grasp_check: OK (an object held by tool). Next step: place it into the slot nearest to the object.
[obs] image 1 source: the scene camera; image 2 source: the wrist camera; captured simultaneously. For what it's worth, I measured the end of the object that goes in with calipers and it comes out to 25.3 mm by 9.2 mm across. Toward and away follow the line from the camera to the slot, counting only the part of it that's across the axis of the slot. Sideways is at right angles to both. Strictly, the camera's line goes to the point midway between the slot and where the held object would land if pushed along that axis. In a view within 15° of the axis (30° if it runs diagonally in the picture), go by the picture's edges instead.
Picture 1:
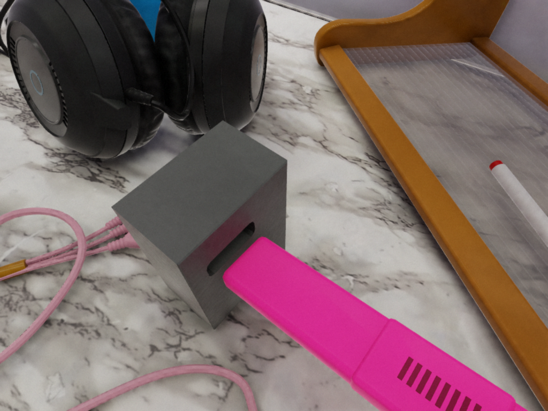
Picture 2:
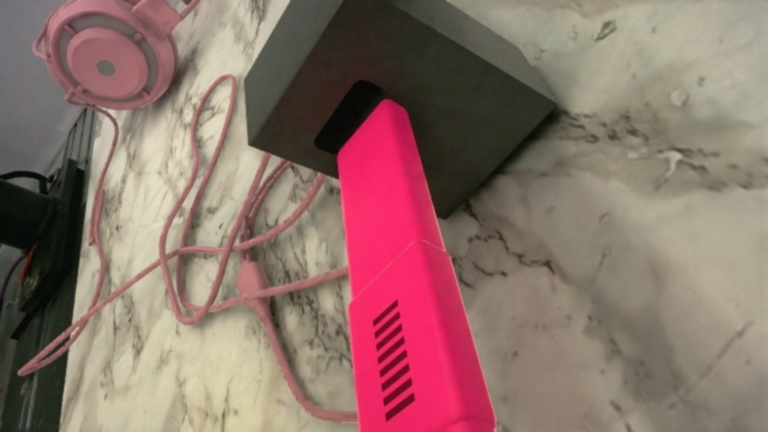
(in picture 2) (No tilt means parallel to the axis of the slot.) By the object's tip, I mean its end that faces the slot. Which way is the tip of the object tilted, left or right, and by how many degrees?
Right, 4 degrees

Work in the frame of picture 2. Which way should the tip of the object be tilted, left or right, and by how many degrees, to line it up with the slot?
Left, 4 degrees

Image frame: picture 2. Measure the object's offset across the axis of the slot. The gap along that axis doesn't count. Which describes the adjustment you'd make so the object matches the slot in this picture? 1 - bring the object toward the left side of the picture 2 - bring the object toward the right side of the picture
1

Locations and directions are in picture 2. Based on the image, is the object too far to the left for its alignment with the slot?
No

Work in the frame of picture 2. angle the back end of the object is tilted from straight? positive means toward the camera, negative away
+5°

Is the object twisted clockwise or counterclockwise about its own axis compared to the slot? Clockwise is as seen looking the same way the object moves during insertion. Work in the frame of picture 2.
clockwise

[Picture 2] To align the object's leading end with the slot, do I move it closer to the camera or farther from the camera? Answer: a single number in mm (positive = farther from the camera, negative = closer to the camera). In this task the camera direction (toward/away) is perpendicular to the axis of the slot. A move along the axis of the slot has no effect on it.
-4

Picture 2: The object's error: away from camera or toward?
Away from the camera.

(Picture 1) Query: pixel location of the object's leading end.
[242, 258]

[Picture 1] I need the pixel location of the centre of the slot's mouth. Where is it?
[232, 248]

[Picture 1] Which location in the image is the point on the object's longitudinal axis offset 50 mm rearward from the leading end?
[346, 333]

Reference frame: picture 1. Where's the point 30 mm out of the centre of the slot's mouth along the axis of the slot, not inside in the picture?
[291, 295]

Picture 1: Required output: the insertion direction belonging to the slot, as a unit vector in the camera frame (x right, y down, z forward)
[-0.77, -0.53, 0.37]

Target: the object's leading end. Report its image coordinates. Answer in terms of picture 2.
[370, 130]

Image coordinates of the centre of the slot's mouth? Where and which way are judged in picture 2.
[349, 119]

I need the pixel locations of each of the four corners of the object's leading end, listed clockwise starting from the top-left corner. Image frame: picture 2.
[385, 93], [407, 108], [357, 164], [335, 152]

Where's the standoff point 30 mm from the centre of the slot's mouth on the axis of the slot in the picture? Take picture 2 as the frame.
[367, 187]

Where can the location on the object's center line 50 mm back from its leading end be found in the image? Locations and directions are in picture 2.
[392, 250]

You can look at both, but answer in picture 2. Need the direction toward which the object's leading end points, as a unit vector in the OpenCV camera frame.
[-0.12, -0.66, 0.74]

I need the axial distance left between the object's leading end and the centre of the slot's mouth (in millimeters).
4 mm

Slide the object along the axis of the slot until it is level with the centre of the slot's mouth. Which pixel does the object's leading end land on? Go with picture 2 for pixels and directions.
[368, 123]

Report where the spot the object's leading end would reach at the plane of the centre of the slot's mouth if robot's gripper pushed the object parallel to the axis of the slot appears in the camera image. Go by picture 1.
[235, 253]
